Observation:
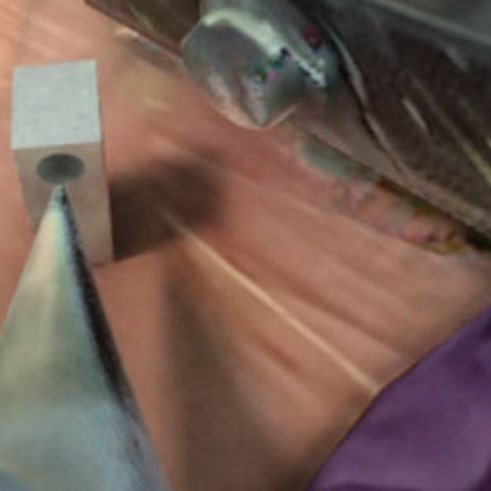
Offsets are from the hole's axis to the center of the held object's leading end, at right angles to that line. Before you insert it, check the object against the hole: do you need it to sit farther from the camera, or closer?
Closer
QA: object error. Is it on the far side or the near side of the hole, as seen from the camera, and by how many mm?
Far side, 5.2 mm
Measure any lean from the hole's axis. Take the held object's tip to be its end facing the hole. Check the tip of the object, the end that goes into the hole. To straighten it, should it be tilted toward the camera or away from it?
Toward the camera
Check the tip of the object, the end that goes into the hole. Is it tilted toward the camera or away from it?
Away from it
